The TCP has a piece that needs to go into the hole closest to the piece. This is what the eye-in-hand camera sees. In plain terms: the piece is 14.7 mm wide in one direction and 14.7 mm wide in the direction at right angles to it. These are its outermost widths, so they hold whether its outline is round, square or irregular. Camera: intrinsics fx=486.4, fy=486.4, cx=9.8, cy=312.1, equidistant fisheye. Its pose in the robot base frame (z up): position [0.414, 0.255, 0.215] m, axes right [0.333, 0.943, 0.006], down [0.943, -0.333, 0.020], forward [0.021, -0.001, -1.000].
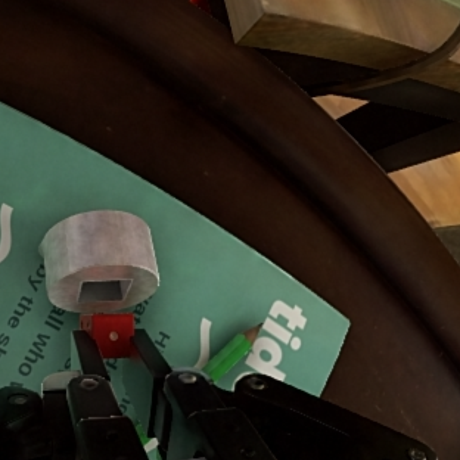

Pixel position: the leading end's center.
[105, 313]

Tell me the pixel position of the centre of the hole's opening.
[103, 291]

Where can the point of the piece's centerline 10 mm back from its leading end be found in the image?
[106, 343]

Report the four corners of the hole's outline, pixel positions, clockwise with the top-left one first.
[82, 281], [131, 279], [122, 300], [77, 302]

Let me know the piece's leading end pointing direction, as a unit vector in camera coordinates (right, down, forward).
[-0.03, -1.00, 0.01]

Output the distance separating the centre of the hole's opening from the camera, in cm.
16.0 cm

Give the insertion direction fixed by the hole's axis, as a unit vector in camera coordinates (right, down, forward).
[-0.04, -0.92, 0.39]

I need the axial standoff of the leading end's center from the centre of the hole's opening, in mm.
4.3

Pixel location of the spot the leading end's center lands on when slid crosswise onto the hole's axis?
[105, 303]

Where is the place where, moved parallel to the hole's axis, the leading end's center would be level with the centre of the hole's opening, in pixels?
[104, 302]

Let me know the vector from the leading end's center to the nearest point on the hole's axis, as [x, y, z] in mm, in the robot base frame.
[-3.9, -0.5, 8.1]

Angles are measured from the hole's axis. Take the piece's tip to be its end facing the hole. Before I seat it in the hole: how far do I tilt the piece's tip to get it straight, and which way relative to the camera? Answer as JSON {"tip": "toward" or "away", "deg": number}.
{"tip": "away", "deg": 21.3}

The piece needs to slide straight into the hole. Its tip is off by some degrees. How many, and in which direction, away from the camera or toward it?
21.3 degrees, toward the camera.

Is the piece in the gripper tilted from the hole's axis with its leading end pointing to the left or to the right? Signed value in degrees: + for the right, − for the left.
+5.5

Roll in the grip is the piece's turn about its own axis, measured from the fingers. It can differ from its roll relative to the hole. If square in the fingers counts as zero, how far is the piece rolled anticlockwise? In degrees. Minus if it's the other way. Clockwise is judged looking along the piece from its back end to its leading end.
-9.8

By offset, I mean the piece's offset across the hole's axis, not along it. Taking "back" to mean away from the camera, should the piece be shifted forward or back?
forward

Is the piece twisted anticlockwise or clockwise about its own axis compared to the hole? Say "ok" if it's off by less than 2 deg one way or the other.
clockwise

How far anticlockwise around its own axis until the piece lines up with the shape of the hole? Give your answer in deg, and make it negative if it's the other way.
+10.1

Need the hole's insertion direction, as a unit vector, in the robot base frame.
[-0.87, 0.27, -0.41]

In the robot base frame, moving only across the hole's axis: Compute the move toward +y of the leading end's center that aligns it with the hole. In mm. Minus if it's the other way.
-0.5

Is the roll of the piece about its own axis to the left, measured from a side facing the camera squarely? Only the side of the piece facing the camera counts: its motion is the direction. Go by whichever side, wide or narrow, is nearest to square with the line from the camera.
no
